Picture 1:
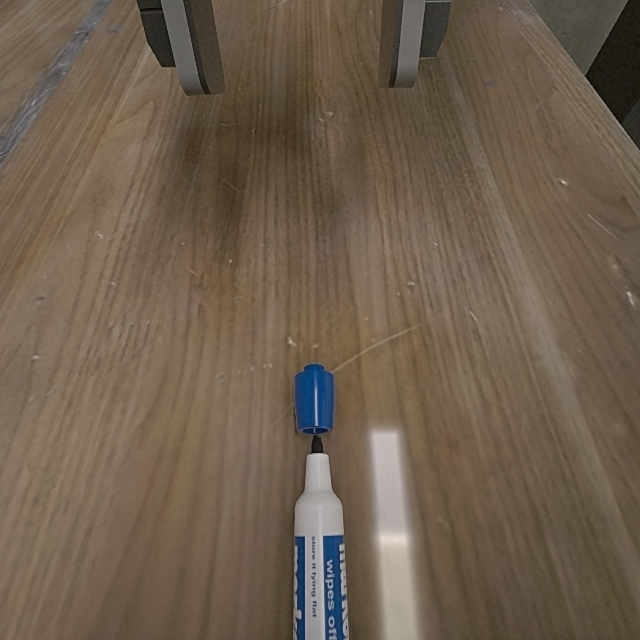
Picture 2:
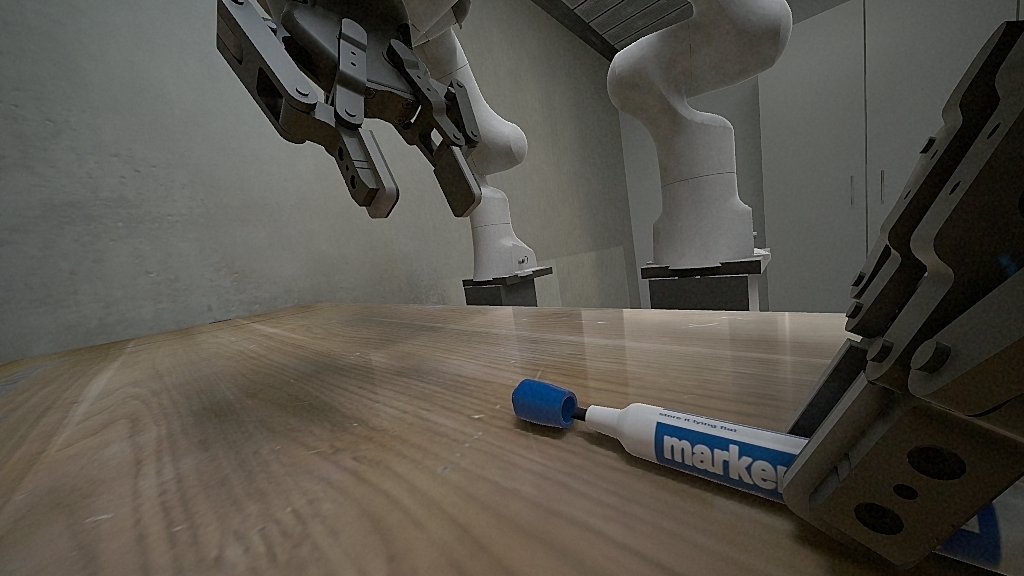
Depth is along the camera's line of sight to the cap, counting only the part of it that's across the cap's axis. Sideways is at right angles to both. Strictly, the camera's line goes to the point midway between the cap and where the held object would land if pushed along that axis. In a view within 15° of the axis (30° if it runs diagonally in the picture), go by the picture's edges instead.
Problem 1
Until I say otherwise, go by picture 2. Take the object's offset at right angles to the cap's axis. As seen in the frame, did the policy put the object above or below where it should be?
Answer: Below
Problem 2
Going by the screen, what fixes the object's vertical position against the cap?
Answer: Bring it higher
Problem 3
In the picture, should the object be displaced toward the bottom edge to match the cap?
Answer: No
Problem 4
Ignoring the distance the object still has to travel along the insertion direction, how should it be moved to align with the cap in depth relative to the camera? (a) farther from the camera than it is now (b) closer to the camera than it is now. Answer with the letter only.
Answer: b
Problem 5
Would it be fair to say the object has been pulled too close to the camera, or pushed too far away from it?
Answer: pushed
